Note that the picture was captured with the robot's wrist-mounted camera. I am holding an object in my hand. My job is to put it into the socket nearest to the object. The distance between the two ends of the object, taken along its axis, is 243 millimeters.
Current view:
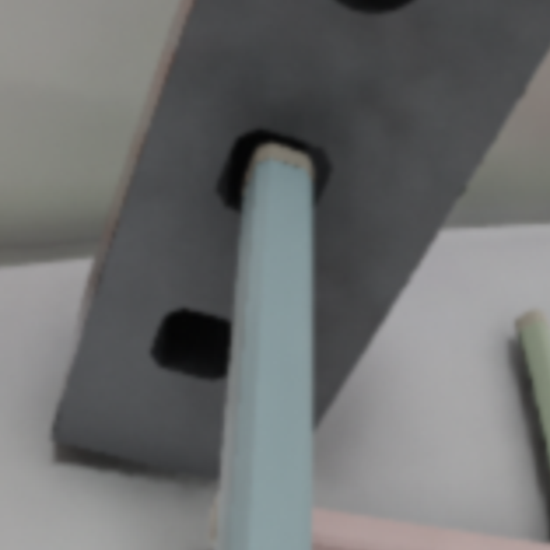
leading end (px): (278, 167)
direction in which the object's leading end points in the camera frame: [0.02, -0.69, 0.72]
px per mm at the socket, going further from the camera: 6.7
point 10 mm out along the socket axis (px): (272, 227)
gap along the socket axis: 4.8 mm
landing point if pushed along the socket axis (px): (279, 146)
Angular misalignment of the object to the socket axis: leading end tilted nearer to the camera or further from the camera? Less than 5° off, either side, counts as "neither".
neither
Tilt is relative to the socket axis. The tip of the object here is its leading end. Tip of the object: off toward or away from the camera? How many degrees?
Away, 3°
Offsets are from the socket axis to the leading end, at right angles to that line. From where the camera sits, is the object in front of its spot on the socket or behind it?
in front
